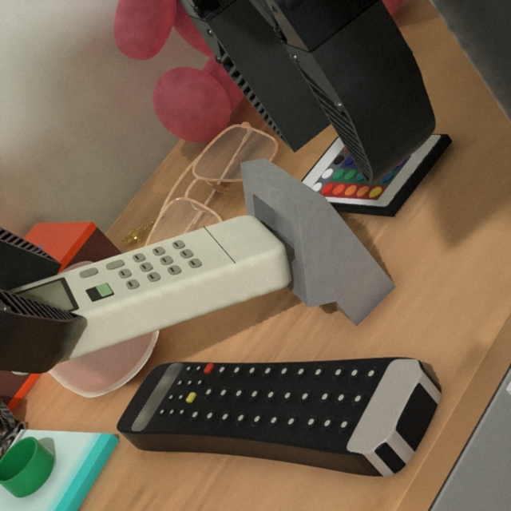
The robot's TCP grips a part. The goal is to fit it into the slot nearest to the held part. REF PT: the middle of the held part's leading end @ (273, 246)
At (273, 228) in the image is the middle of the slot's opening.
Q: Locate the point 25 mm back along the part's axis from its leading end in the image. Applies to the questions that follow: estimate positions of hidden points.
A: (226, 261)

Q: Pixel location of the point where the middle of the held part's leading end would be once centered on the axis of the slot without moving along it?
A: (270, 229)

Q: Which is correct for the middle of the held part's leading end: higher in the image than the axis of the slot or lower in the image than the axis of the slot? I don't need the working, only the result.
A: lower

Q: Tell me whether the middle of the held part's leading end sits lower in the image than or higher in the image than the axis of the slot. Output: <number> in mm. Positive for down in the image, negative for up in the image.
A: 8.6

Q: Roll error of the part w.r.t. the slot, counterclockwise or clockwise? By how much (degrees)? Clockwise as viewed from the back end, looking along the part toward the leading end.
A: clockwise, 3 degrees

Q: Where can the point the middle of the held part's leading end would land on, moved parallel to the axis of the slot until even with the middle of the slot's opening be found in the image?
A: (276, 245)

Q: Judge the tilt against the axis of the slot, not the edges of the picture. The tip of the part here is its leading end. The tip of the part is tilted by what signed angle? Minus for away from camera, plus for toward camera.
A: +2°

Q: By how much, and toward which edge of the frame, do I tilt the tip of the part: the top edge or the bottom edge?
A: 5° toward the bottom edge

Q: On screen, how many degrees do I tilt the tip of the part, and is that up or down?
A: 5°, down

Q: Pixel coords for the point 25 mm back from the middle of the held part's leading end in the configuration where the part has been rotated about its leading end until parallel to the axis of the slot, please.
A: (225, 257)
